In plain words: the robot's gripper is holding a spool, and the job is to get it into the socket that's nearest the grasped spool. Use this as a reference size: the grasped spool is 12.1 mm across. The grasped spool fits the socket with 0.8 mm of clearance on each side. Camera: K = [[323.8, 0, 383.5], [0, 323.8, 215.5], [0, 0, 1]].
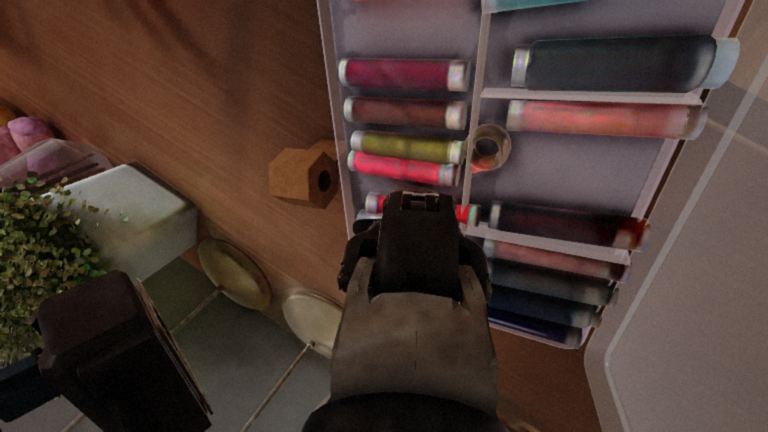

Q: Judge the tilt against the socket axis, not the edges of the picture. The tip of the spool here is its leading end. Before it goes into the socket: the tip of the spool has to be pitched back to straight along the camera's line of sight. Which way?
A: Away from the lens
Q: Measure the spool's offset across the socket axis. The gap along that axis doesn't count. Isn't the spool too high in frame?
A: No
